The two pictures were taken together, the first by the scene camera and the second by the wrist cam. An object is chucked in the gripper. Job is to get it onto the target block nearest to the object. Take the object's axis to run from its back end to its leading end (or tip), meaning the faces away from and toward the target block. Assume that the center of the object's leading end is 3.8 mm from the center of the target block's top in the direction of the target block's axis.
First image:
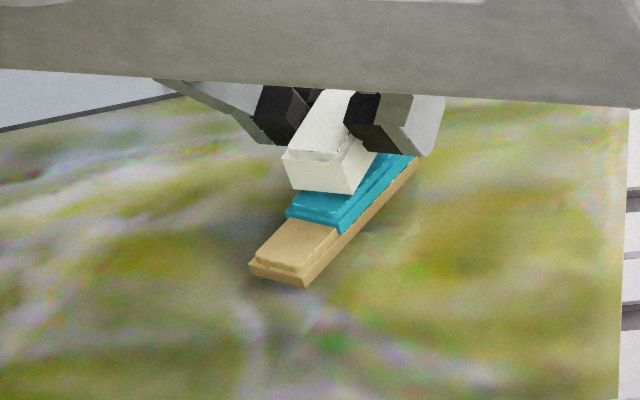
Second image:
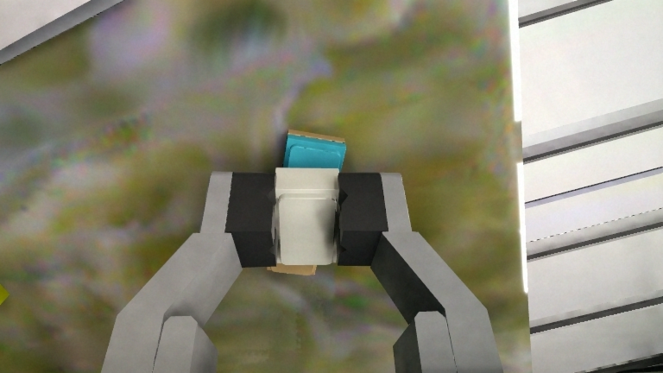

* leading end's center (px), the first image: (343, 157)
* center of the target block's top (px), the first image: (347, 170)
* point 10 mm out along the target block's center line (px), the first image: (337, 135)
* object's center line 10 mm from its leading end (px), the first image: (331, 124)
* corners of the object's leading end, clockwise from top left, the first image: (334, 121), (393, 126), (353, 195), (292, 189)
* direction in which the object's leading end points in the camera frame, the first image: [0.28, 0.73, 0.62]
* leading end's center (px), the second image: (306, 205)
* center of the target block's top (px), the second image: (307, 198)
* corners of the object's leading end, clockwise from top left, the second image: (275, 167), (338, 168), (334, 238), (278, 238)
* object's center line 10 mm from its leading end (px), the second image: (307, 230)
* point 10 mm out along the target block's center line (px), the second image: (307, 218)
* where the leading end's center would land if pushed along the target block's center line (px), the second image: (306, 198)
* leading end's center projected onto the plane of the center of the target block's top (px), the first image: (347, 170)
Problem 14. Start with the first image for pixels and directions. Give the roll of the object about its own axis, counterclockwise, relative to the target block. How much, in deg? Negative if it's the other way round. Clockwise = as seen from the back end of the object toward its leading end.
9
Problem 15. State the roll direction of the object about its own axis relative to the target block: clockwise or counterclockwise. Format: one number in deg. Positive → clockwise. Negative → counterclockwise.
-9
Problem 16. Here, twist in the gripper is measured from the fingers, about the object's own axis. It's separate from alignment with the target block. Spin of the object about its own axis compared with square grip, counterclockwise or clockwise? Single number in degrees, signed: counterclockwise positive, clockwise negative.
0
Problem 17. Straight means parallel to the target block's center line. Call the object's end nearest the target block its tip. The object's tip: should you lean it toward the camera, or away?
toward
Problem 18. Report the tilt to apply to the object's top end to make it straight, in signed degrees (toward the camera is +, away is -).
-4°
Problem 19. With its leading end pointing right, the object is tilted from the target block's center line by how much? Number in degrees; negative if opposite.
3
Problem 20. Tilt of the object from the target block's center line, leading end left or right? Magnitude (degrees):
right, 3 degrees
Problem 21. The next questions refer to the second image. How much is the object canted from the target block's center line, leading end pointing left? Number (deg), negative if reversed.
0
